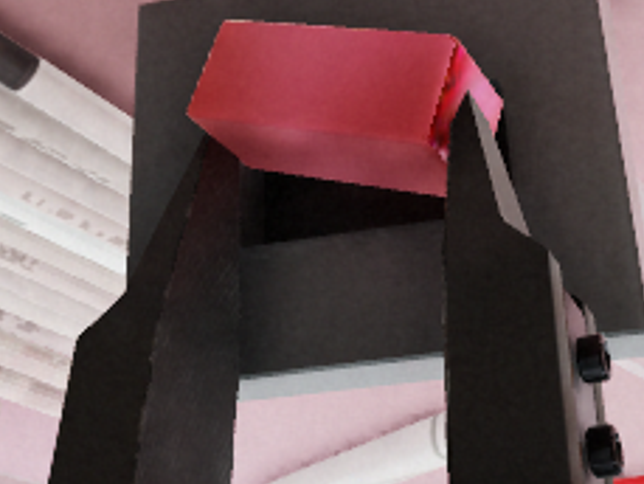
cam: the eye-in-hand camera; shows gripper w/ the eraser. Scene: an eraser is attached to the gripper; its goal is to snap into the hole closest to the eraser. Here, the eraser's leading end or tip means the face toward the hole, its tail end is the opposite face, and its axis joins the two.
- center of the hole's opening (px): [367, 163]
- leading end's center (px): [372, 137]
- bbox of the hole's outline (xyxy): [234, 77, 515, 249]
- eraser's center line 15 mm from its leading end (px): [328, 92]
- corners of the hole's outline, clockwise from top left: [234, 122], [500, 77], [515, 208], [234, 249]
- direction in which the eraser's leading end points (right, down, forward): [0.37, 0.50, 0.78]
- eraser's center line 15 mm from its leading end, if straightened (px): [340, 105]
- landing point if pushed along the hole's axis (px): [385, 149]

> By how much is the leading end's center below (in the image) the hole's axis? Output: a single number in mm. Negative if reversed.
-2.0

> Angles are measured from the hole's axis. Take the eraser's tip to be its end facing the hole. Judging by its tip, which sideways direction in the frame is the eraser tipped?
Right

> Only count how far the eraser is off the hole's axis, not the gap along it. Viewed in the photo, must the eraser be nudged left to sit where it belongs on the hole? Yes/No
Yes

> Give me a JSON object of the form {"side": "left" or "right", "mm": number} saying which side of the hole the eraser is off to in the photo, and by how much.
{"side": "right", "mm": 2.9}

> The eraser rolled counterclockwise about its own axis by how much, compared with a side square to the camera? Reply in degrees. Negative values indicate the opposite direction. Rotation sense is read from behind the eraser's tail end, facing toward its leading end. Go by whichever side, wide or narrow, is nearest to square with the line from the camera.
32.3

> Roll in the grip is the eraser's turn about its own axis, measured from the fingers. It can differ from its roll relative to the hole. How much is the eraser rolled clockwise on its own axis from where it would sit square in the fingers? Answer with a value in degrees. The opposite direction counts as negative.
20.4

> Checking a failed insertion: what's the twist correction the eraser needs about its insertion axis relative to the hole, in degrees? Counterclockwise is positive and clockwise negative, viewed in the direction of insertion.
18.7°

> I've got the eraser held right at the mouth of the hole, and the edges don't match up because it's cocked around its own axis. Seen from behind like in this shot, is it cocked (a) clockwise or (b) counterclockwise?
a

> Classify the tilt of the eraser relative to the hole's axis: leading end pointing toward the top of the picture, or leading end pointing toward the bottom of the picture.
down

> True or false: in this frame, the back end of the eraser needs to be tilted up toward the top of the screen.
False
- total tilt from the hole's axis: 10.7 degrees
